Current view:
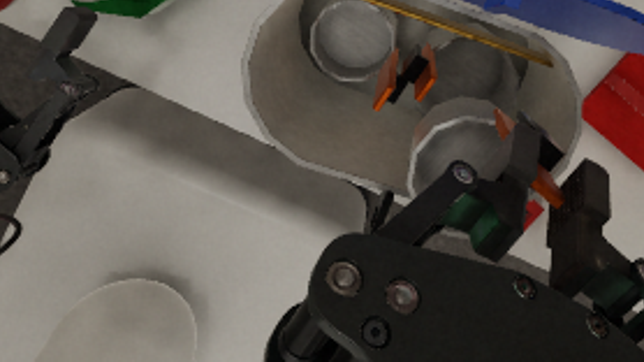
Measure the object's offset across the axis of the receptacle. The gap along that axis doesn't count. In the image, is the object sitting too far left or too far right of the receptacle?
Left
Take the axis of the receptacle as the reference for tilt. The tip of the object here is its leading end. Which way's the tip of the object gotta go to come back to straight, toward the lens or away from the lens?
Toward
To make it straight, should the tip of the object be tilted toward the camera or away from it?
The tip should be tilted 7° toward the camera.
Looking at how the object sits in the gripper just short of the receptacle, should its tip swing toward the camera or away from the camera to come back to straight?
Its tip should swing 7° toward the camera.
